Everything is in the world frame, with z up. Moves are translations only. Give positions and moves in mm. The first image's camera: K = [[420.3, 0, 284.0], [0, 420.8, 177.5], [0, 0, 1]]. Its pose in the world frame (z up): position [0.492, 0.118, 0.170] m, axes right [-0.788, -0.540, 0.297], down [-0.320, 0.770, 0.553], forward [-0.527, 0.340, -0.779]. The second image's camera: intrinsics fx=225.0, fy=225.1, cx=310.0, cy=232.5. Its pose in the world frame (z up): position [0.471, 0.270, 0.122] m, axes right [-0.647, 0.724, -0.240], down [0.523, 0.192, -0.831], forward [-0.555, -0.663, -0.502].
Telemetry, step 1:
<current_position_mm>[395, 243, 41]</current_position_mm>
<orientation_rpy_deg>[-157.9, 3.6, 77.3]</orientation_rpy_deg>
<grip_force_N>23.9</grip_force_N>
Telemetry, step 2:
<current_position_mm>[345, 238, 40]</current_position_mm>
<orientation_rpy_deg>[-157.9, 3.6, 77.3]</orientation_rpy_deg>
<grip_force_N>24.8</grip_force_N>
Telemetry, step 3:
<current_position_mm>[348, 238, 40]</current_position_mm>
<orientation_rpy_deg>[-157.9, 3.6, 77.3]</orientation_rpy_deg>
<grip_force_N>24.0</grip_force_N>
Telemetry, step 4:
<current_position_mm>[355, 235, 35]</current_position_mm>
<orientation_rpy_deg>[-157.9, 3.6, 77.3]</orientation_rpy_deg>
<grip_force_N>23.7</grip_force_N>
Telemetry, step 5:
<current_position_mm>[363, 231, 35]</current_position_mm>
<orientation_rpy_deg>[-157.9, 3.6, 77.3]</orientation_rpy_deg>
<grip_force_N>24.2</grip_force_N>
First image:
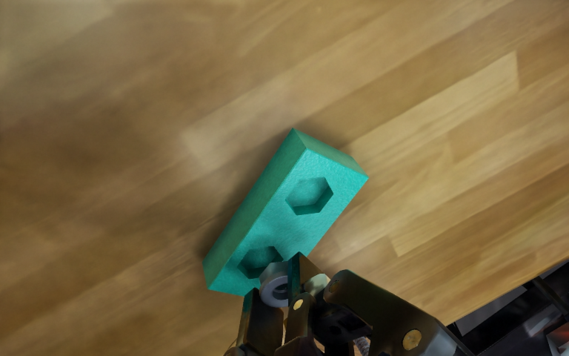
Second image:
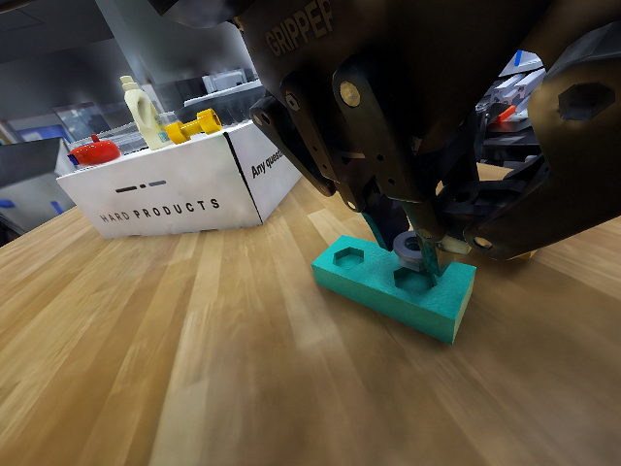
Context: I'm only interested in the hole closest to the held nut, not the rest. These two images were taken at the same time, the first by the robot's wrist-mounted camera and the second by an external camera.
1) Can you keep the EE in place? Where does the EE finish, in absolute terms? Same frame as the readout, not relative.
[363, 231, 35]

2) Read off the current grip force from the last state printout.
24.2 N

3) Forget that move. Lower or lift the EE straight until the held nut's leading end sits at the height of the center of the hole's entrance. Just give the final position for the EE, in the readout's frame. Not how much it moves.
[363, 231, 27]
